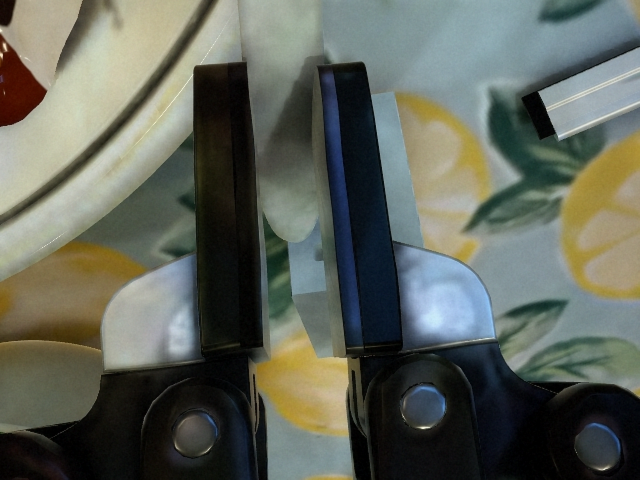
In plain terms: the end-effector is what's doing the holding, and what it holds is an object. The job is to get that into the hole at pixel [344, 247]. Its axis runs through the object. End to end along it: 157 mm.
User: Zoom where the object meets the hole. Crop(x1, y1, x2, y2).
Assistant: crop(200, 80, 460, 340)
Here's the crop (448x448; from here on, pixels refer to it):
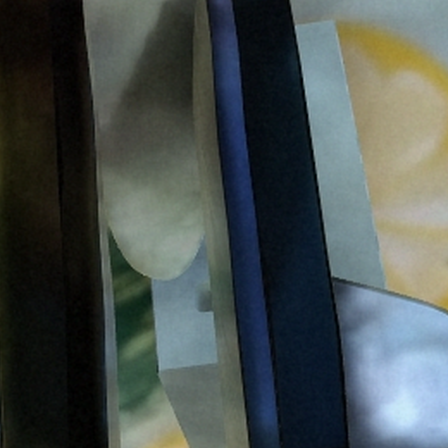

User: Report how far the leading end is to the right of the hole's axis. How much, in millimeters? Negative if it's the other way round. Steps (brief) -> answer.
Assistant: Leading end at (167, 275), hole at (249, 289)
Gap along the axis ≈ 6.5 mm
Pushed straight in, it lands at (174, 297)
Its miss has a component of 74.6 px to the left
Scale that way ≈ 7.58 px/mm
Offset = 74.6 / 7.58 = 9.8 mm
Answer: -9.8

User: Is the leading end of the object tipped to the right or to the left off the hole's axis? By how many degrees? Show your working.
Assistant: Leading end at (167, 275)
30 mm back along its center line: (153, 140)
If it were straight, that would be at (125, 143)
The difference has a component of 28.5 px to the right
At about 9.99 px/mm, that's 28.5 / 9.99 = 2.9 mm
Its rear end leans asin(2.9 / 30) = 6° that way, so its leading end points to the left
Answer: 6° left

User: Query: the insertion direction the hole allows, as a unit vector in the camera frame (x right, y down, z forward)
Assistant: [0.11, 0.44, 0.89]

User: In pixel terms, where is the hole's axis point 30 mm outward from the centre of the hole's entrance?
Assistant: (229, 167)

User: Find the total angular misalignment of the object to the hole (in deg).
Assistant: 5
